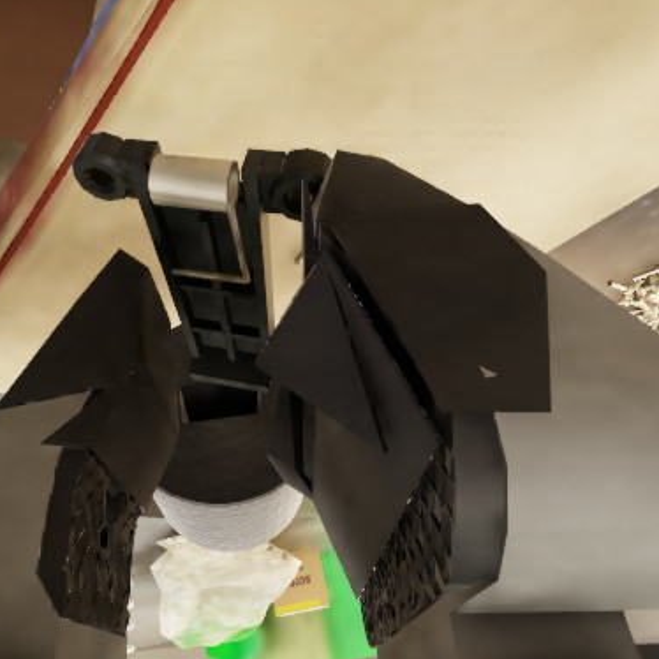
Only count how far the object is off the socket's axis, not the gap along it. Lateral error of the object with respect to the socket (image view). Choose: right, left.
Right
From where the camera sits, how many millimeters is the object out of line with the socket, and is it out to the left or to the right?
3 mm, to the right
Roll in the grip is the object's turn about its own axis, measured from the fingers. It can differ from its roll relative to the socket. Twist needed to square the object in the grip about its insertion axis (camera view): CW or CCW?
CCW
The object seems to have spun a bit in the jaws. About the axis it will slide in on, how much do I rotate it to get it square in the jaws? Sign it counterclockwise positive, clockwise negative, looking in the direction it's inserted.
15°
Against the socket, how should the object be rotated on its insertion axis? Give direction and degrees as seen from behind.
Anticlockwise 21°
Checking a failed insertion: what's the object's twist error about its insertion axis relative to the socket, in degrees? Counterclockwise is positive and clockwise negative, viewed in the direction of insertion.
-21°
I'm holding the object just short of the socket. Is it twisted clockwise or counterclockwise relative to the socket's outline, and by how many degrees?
Clockwise, 21 degrees.
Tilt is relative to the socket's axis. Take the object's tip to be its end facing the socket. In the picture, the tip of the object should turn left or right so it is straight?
left
